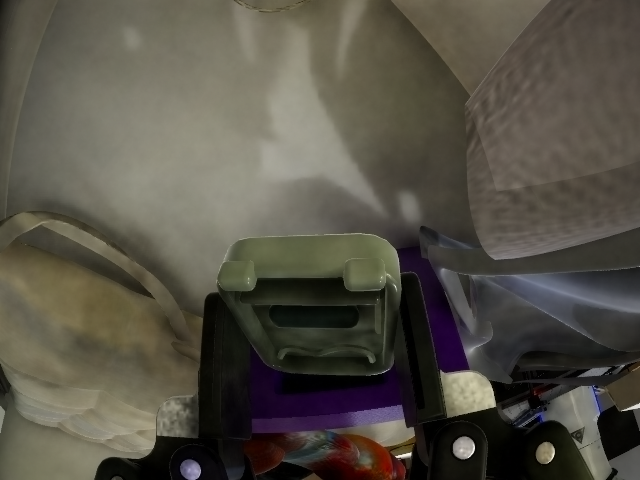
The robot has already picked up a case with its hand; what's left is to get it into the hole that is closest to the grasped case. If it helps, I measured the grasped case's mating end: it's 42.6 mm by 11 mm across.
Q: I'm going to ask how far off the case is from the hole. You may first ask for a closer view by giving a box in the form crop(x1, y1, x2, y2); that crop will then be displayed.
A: crop(180, 200, 450, 470)
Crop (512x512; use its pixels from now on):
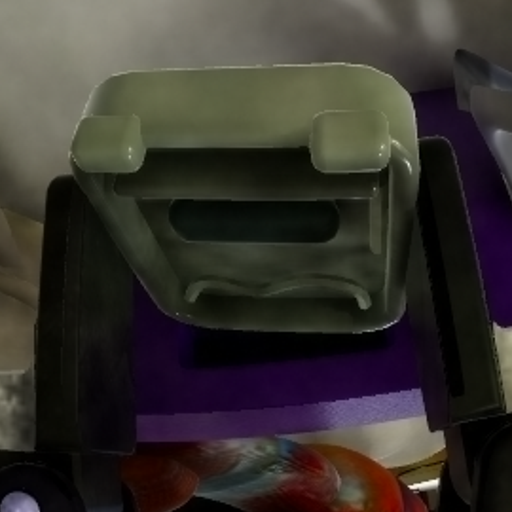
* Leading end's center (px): (287, 307)
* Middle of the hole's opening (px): (284, 332)
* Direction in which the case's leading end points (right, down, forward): [0.13, 0.71, 0.69]
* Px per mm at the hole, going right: 4.9
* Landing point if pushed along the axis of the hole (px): (292, 332)
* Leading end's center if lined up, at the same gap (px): (278, 307)
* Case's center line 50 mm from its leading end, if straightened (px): (252, 146)
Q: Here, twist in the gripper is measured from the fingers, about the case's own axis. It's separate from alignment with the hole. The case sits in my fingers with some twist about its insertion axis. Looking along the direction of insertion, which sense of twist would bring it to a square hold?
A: Counterclockwise
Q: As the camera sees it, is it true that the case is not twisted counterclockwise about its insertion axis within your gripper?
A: Yes
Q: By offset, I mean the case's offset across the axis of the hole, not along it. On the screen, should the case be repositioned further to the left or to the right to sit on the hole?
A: It should be repositioned further to the left.
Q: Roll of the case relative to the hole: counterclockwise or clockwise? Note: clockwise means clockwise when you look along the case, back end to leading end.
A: Clockwise
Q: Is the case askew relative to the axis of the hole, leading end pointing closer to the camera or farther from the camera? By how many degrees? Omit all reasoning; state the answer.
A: Closer, 3°
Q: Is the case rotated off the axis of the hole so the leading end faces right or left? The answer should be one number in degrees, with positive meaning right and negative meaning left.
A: 1
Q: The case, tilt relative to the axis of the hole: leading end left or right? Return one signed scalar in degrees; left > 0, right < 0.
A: -1
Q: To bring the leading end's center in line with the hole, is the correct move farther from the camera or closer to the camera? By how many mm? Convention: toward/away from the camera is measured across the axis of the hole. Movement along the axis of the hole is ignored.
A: Farther, 0.4 mm
